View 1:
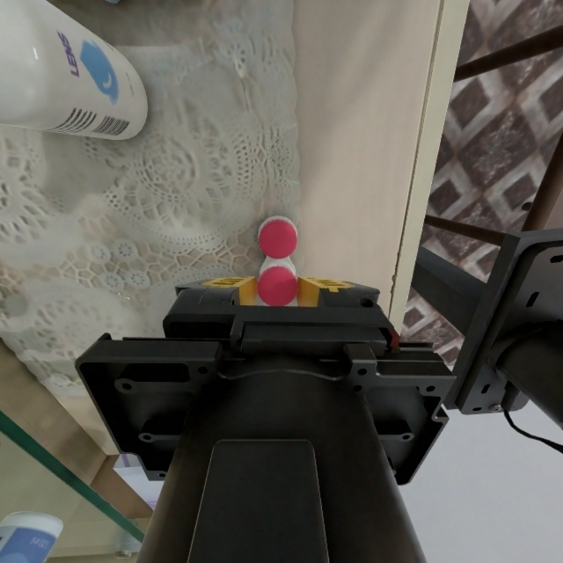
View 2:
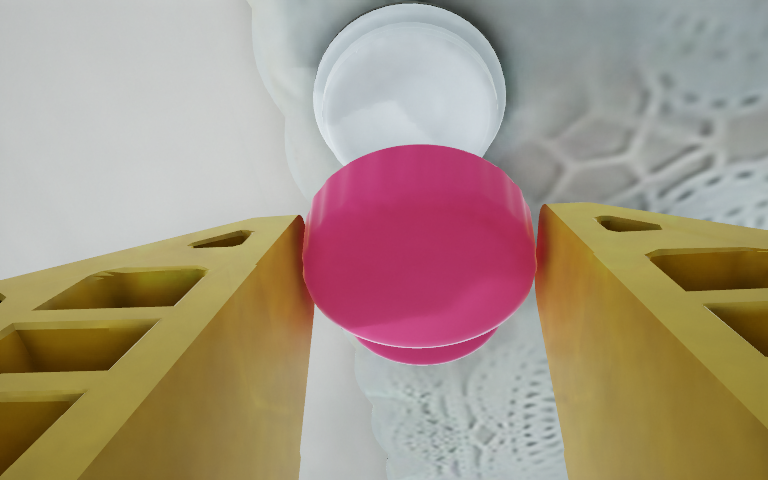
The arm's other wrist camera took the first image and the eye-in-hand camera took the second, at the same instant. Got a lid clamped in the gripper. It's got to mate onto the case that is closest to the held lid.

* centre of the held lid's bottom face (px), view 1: (277, 284)
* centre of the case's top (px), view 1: (277, 277)
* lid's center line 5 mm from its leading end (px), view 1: (277, 287)
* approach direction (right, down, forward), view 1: [-0.02, -0.48, 0.88]
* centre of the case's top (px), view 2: (409, 120)
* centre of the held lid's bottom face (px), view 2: (417, 233)
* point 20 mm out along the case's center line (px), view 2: (411, 191)
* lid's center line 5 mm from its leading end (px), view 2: (418, 261)
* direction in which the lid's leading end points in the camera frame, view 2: [0.01, -0.70, 0.71]
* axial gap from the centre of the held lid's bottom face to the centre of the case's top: 22 mm
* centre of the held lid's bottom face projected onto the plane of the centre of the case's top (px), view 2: (414, 149)
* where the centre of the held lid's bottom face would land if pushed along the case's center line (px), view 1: (277, 271)
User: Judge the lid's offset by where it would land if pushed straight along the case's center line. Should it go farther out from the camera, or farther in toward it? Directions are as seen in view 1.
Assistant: Farther out from the camera, 5 mm.
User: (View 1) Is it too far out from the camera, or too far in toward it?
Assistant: Too far in toward the camera, 5 mm.
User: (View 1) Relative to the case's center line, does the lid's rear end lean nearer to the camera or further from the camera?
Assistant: nearer
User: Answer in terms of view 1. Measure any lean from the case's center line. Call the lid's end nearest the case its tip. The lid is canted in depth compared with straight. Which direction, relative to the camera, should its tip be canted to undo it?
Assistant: Toward the camera
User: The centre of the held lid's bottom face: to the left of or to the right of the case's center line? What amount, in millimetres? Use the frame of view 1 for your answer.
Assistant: 0 mm
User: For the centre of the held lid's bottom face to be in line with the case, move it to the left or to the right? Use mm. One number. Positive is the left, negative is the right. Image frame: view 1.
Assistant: 0
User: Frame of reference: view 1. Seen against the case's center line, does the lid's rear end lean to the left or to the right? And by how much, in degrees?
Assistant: right, 0.7°
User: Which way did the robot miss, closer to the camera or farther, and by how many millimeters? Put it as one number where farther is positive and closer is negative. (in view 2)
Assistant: +5 mm
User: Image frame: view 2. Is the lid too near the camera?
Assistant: No
